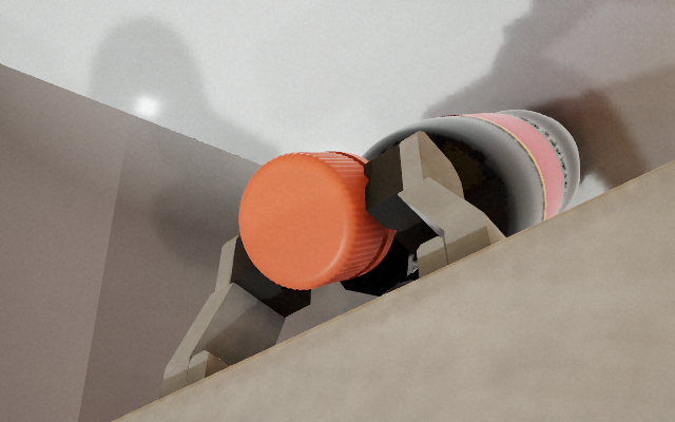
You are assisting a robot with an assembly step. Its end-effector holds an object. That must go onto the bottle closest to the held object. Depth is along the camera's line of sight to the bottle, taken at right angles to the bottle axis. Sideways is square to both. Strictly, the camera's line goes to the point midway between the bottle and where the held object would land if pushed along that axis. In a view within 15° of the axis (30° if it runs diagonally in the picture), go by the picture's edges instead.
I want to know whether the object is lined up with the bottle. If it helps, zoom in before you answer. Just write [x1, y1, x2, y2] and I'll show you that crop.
[190, 0, 510, 320]
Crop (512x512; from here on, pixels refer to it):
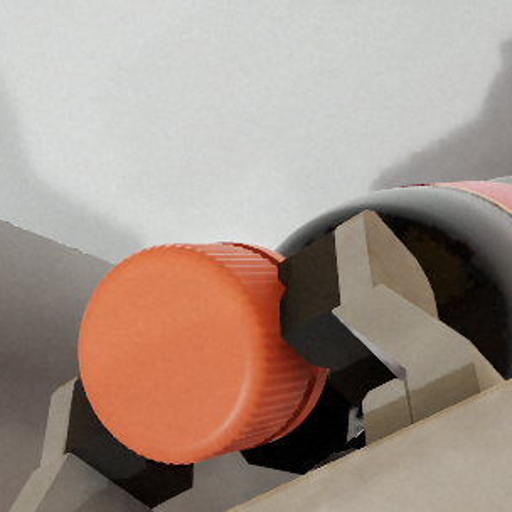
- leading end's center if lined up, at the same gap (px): (251, 415)
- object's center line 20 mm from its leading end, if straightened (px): (173, 369)
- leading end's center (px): (237, 345)
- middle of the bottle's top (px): (281, 399)
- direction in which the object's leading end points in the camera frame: [0.46, -0.06, 0.89]
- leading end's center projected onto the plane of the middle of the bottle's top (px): (267, 333)
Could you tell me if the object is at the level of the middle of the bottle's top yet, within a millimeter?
no
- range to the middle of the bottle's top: 17.2 cm
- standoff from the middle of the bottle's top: 11.5 mm
